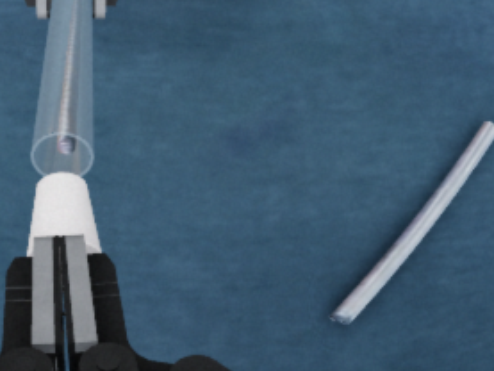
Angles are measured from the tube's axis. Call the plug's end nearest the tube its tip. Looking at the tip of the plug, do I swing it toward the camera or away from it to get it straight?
Away
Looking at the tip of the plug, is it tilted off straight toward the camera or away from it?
Toward
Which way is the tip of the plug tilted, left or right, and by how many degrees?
Left, 4 degrees
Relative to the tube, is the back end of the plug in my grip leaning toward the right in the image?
Yes
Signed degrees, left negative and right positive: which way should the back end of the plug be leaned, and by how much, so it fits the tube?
-4°
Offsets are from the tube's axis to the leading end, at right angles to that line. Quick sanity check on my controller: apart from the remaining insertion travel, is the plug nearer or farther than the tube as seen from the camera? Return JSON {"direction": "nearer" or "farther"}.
{"direction": "nearer"}
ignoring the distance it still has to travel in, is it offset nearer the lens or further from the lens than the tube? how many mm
nearer the lens, 4.1 mm
